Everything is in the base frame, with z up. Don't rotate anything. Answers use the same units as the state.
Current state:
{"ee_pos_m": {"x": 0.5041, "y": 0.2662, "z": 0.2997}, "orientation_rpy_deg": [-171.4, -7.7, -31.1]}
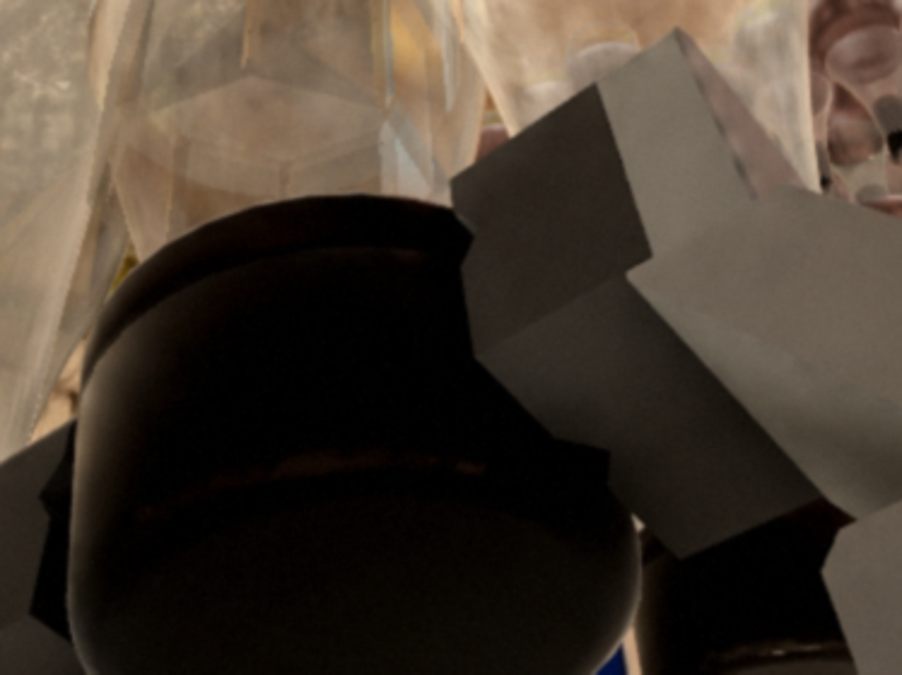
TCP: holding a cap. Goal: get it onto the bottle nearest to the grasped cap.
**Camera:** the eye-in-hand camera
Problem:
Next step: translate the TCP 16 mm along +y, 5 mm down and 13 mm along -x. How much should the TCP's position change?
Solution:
{"x": -0.0130, "y": 0.0160, "z": -0.0050}

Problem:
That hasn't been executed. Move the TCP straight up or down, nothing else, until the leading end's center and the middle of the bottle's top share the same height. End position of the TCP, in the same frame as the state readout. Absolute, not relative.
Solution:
{"x": 0.5041, "y": 0.2662, "z": 0.2877}
